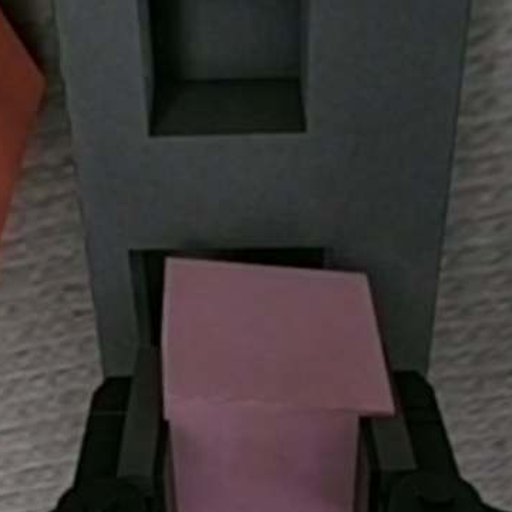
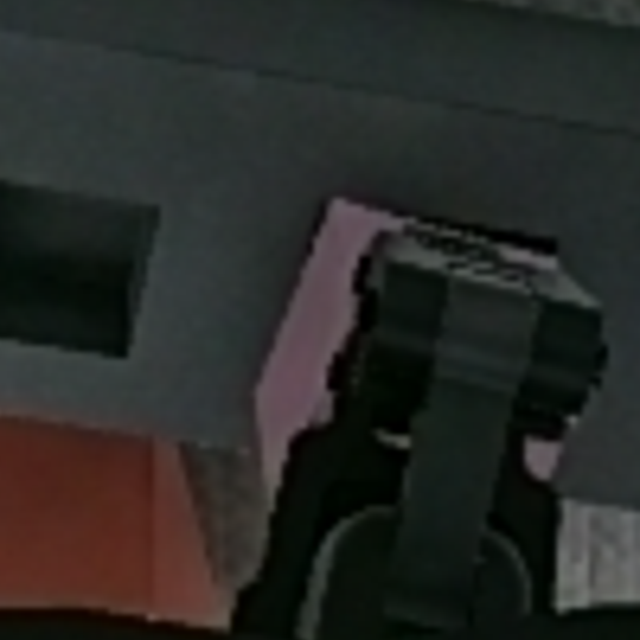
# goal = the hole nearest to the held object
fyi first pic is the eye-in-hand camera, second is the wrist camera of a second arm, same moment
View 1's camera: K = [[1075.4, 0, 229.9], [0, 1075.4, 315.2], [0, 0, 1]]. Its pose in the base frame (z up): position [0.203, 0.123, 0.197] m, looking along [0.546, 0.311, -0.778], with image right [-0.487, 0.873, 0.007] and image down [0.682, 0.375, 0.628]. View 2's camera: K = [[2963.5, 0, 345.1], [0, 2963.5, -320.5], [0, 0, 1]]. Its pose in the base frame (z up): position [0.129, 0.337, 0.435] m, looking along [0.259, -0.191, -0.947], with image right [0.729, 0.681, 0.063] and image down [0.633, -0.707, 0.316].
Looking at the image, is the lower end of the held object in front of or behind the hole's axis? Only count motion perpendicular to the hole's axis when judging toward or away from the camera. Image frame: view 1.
In front
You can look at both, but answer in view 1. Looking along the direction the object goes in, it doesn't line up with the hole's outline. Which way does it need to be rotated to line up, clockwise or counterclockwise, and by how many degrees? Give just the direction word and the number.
counterclockwise 7
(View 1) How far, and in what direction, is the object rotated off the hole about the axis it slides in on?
7 degrees clockwise
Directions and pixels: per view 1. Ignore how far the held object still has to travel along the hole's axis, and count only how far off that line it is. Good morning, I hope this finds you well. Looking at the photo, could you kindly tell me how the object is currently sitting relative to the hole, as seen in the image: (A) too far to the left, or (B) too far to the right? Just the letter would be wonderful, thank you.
B
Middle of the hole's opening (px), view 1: (234, 327)
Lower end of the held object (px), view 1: (257, 343)
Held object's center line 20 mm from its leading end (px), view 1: (260, 419)
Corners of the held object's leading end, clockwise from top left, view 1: (166, 257), (369, 271), (338, 420), (157, 409)
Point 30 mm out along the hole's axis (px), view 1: (235, 441)
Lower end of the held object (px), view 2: (405, 327)
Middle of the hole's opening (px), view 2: (412, 326)
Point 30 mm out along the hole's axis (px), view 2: (429, 436)
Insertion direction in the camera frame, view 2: [-0.06, -0.32, 0.95]
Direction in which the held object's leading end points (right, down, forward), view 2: [-0.05, -0.32, 0.95]
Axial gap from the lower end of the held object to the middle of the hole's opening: 8.0 mm
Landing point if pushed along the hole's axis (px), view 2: (400, 299)
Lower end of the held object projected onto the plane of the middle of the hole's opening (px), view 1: (256, 316)
